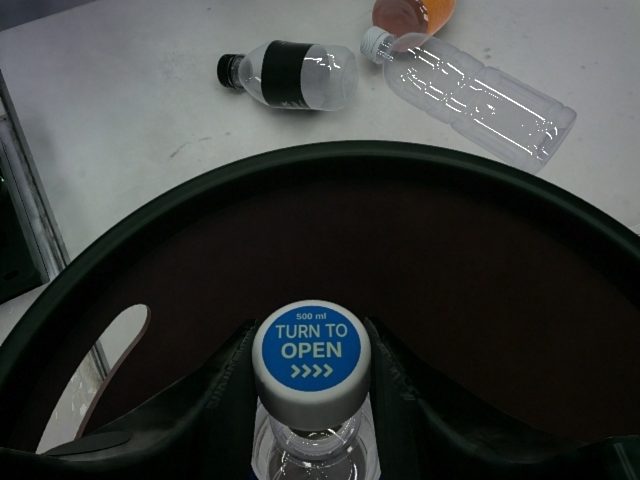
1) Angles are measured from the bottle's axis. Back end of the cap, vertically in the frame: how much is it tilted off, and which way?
14°, up
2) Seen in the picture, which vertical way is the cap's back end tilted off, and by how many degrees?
Up, 14°
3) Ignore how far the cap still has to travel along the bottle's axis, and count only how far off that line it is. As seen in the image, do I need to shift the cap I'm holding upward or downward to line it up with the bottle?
downward
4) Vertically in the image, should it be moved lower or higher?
Lower
